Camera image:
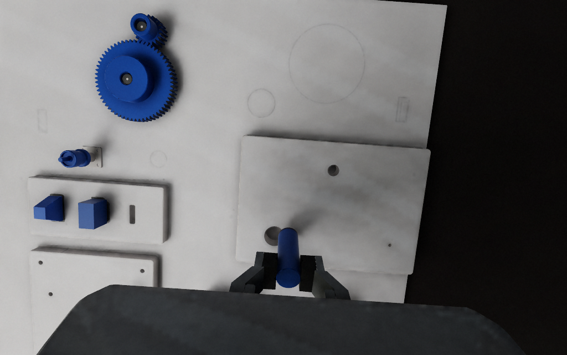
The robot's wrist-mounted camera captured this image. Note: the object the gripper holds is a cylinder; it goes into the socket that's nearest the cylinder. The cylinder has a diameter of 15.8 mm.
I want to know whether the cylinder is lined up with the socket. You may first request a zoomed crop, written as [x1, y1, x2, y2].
[230, 170, 340, 280]
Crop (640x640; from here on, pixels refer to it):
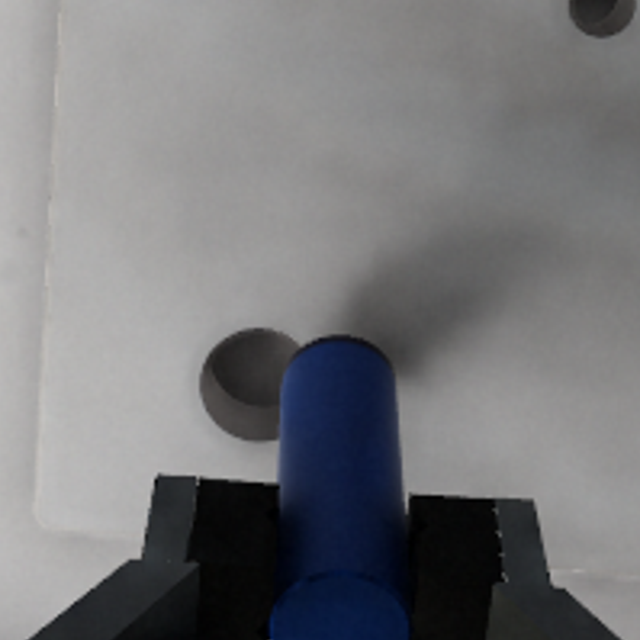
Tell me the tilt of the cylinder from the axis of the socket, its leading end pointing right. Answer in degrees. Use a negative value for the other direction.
-1.4
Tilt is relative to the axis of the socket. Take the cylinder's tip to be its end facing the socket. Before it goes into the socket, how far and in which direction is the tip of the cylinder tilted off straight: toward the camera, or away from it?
12.7° toward the camera
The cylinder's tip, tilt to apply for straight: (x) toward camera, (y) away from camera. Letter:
y
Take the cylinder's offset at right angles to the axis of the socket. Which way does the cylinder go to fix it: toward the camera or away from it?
Away from the camera, 4 mm.
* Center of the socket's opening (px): [259, 385]
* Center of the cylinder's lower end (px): [338, 382]
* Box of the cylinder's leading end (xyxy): [281, 333, 396, 431]
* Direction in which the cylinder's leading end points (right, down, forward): [0.01, -0.35, 0.94]
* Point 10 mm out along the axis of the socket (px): [255, 411]
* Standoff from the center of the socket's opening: 8 mm
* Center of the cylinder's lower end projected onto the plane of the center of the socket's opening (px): [339, 362]
